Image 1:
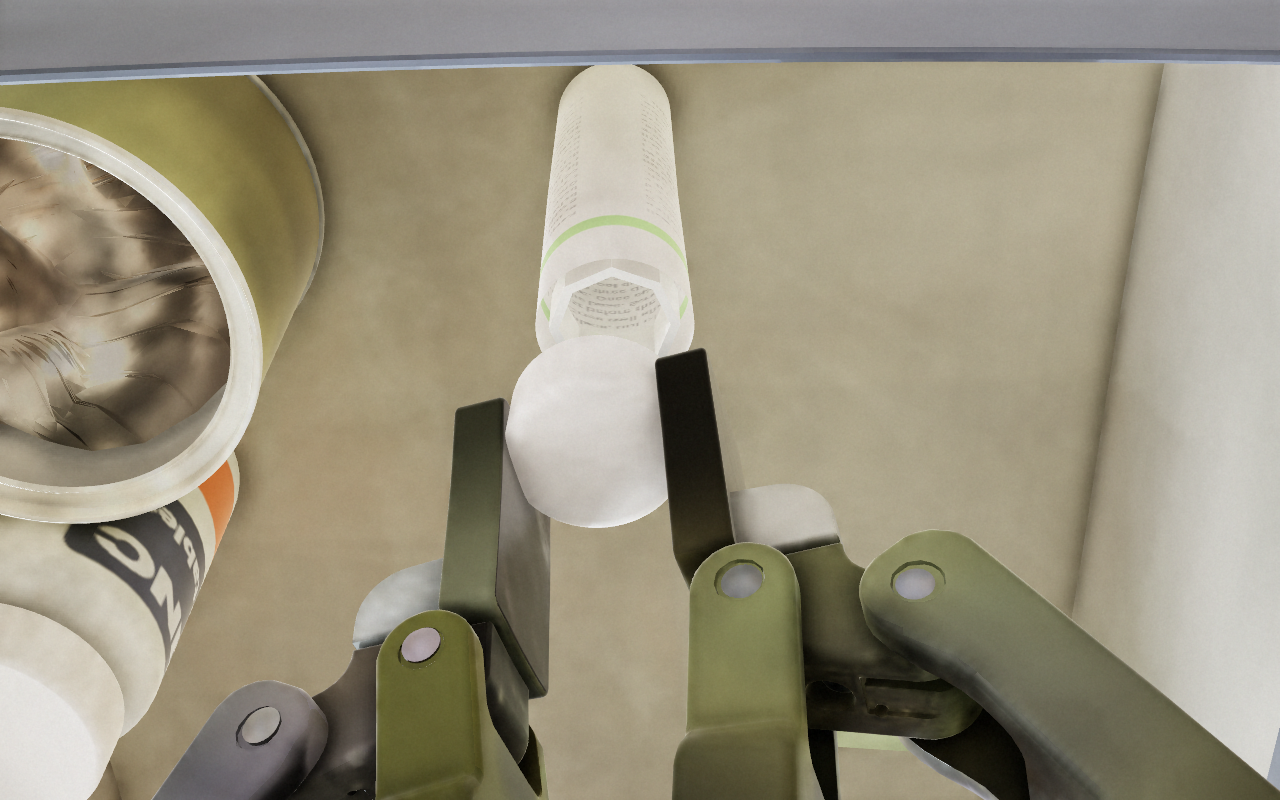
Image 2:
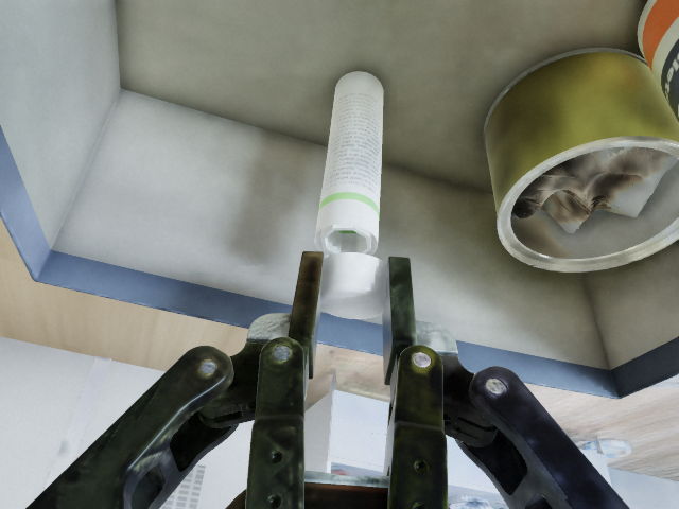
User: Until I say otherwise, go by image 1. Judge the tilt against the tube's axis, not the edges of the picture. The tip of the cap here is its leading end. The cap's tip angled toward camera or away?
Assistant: away
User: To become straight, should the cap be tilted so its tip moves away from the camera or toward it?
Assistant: It should be tilted so its tip moves toward the camera.
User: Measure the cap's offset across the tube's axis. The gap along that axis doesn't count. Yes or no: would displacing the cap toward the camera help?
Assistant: Yes
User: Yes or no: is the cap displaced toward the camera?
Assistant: No
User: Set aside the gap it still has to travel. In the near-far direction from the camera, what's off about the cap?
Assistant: It's too far from the camera.
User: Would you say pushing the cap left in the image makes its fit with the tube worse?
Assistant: Yes
